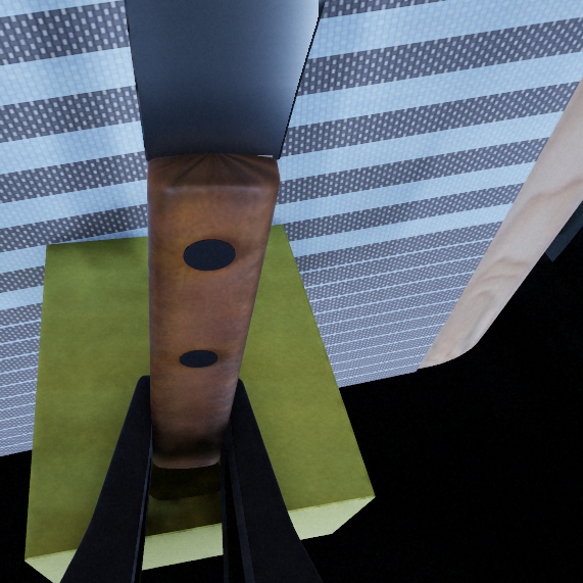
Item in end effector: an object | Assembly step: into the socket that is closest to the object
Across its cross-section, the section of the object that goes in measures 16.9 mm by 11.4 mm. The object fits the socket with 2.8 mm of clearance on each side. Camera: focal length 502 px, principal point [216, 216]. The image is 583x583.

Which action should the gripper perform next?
Twist the object 5.9° counterclockwise, as seen from its back end. Then guide it straight in.
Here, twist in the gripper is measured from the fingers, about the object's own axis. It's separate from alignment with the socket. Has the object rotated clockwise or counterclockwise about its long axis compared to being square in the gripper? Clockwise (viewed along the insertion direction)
counterclockwise
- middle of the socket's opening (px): [189, 459]
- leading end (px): [184, 446]
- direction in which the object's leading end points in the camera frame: [-0.07, 0.65, 0.75]
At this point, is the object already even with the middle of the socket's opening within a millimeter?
no
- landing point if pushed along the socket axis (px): [184, 451]
